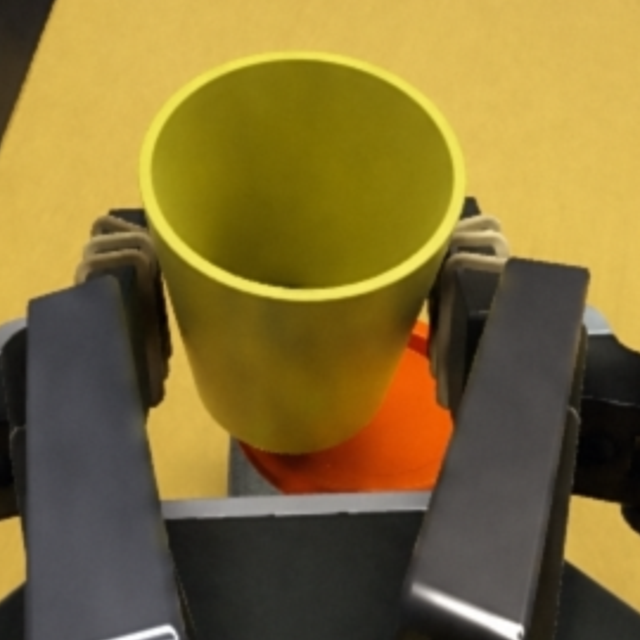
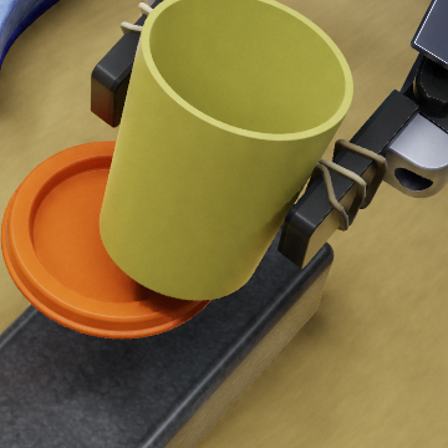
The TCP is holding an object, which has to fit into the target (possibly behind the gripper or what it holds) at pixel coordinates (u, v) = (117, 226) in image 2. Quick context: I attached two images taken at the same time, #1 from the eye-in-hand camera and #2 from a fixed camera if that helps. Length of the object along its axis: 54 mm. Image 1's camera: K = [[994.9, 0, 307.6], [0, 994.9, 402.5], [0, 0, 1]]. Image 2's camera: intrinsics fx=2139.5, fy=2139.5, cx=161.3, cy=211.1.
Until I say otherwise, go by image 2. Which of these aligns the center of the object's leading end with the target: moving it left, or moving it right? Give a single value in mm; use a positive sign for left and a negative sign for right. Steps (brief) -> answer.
Leading end at [177, 240], target at [117, 226]
Gap along the axis ≈ 7.8 mm
Pushed straight in, it lands at [173, 259]
Its miss has a component of 61.2 px right
Scale that way ≈ 4.47 px/mm
Offset = 61.2 / 4.47 = 13.7 mm
Answer: 13.7
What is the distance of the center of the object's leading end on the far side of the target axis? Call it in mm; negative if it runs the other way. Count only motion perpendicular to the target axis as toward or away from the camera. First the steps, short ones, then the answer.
Image 2: leading end at [177, 240], target at [117, 226]
Image 1: leading end at [292, 367], target at [367, 392]
Let g be the gap along the axis, d the offset away from image 2's camera, and s the offset to the right in image 2
s ≈ 13.7 mm
In image 2 it looks -0.6 mm out along the axis: 0.57 g + 0.82 d - 0.02 s = -0.6
In image 1 it looks 2.5 mm out along the axis: 0.69 g - 0.57 d - 0.45 s = 2.5
Solving: g = 7.8 mm, d = -5.8 mm
Answer: -5.8
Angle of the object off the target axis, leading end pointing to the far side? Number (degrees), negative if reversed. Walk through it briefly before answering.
If it were straight, the object would be seen about 35° from end-on
It's seen about 46° from end-on
Its back end leans 46 - 35 = 11° to the far side, so its leading end points to the near side
Answer: -11
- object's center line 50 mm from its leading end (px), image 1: [302, 183]
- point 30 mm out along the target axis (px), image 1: [384, 272]
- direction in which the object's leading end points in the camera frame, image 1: [-0.04, 0.49, 0.87]
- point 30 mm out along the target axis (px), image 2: [131, 148]
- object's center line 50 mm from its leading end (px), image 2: [242, 75]
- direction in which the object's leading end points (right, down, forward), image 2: [-0.26, 0.68, 0.68]
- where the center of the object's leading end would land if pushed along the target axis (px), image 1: [290, 396]
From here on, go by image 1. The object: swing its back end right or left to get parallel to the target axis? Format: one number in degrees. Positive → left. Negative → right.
1
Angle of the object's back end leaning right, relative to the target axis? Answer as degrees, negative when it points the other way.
1
